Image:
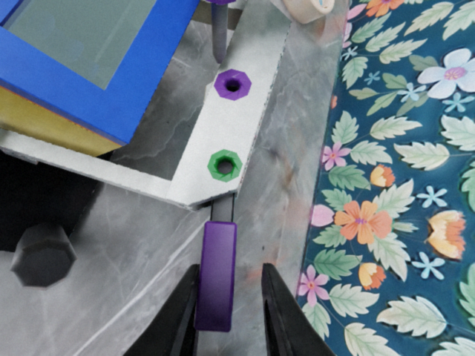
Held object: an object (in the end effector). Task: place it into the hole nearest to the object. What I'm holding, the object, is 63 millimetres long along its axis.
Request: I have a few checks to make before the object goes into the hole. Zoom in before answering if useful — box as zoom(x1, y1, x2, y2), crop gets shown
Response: zoom(150, 0, 280, 130)
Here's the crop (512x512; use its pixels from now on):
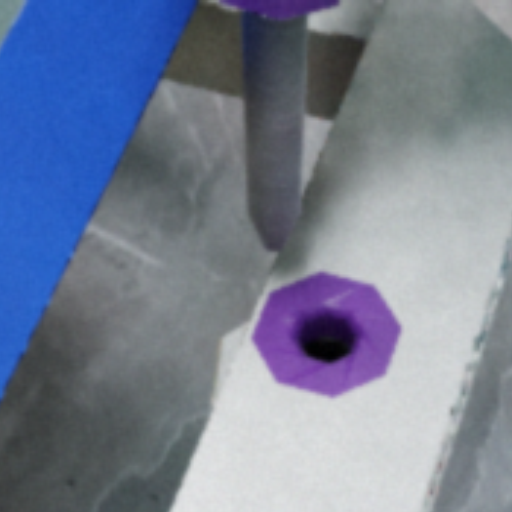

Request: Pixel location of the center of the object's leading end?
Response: (273, 245)

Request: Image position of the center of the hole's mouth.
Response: (326, 333)

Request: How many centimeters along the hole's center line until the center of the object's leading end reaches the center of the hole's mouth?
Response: 0.61 cm

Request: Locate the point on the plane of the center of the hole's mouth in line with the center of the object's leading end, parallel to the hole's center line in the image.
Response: (277, 285)

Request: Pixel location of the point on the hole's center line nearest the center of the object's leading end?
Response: (326, 295)

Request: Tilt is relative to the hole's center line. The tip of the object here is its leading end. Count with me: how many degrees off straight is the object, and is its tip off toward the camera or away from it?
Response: 4 degrees, toward the camera.

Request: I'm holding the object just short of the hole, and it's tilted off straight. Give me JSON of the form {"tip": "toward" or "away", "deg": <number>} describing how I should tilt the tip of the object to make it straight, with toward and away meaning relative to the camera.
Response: {"tip": "away", "deg": 4}

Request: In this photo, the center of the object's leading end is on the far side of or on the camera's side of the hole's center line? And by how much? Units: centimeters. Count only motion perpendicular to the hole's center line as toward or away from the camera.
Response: Far side, 0.74 cm

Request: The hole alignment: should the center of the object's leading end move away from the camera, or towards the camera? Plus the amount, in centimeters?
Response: Towards, 0.74 cm

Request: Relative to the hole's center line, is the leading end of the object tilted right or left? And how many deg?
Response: Left, 4°
